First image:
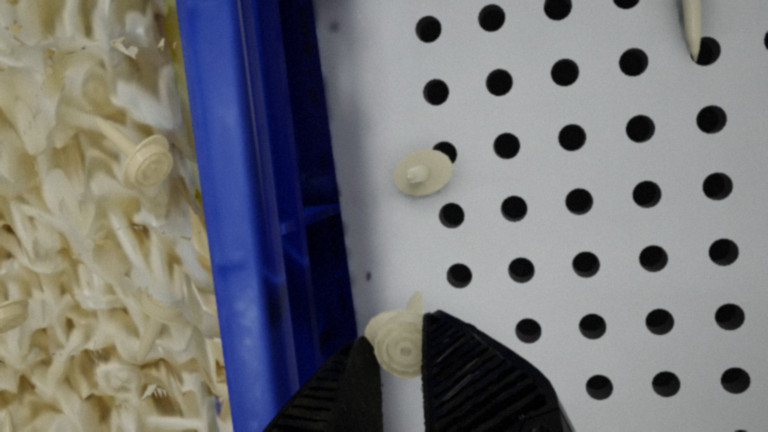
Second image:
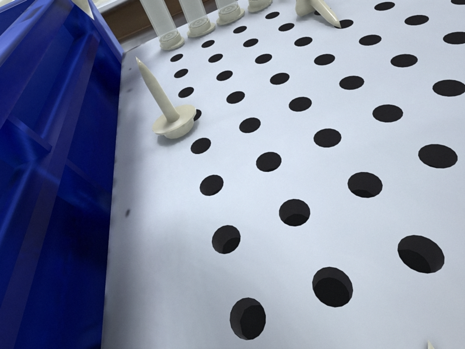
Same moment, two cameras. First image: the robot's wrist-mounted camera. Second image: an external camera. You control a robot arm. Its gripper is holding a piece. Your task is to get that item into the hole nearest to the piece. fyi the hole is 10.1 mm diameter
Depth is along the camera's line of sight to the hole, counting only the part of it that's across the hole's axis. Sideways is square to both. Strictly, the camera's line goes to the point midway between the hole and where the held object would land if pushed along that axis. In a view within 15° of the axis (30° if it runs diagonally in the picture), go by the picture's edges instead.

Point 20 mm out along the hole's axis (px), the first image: (453, 286)
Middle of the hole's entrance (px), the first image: (459, 275)
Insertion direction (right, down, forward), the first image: [0.21, -0.11, 0.97]
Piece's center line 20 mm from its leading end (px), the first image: (413, 318)
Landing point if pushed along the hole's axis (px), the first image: (444, 255)
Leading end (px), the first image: (419, 288)
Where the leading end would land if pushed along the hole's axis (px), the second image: (196, 173)
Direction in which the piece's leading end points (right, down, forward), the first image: [0.14, -0.32, 0.94]
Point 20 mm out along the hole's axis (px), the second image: (191, 152)
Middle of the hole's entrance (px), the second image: (211, 185)
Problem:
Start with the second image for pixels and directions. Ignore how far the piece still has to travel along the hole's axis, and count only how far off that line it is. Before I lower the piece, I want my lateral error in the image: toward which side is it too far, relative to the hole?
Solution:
The left.
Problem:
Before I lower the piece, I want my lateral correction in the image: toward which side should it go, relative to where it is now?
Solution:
The right.
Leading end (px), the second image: (94, 20)
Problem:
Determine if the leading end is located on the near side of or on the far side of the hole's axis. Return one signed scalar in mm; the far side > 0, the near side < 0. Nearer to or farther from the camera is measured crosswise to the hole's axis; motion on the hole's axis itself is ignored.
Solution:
10
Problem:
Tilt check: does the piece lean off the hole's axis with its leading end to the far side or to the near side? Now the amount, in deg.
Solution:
Hard to tell from this view: probably between 2° to the far side and 31° to the far side. A closer look or another angle would help.
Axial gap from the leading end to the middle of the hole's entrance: 62 mm
